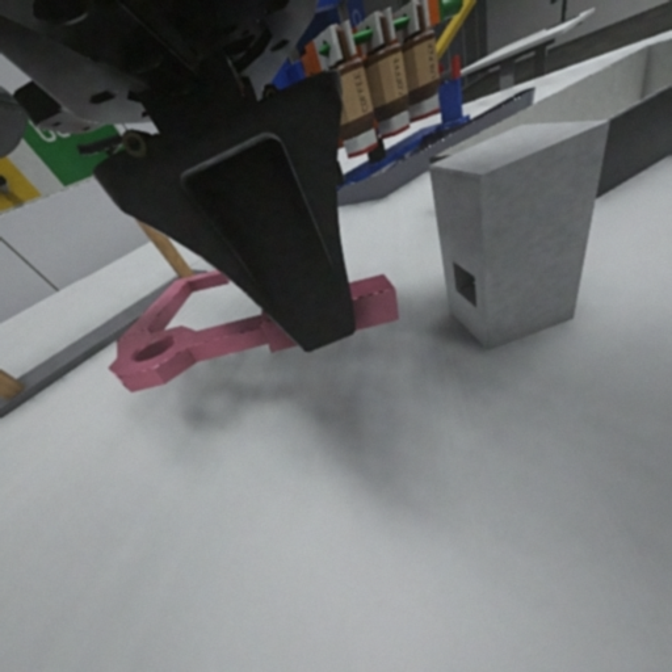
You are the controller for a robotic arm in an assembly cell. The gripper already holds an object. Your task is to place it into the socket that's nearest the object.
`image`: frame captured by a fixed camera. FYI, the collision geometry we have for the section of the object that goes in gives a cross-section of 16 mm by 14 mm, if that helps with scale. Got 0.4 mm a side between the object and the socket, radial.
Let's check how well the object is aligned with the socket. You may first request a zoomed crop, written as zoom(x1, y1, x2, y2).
zoom(300, 180, 510, 390)
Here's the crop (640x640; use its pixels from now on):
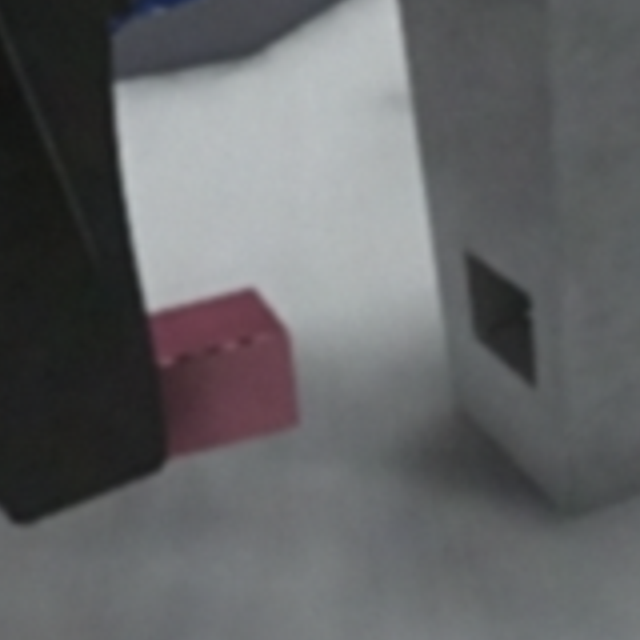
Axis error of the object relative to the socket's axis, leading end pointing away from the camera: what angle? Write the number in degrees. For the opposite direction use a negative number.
4
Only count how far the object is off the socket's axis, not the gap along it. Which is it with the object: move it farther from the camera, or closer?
Move it farther from the camera, 3.7 mm.
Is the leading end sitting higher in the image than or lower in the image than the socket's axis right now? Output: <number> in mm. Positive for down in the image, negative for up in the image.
-6.6
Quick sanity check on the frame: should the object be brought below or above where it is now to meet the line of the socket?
Below
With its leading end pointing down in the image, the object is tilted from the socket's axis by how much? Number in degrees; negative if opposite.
7
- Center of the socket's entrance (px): [499, 318]
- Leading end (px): [277, 354]
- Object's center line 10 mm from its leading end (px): [203, 373]
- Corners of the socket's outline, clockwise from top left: [463, 247], [530, 295], [537, 392], [474, 336]
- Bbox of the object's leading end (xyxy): [254, 284, 301, 427]
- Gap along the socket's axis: 29.7 mm
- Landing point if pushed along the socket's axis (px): [492, 267]
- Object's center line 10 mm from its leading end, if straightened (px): [206, 383]
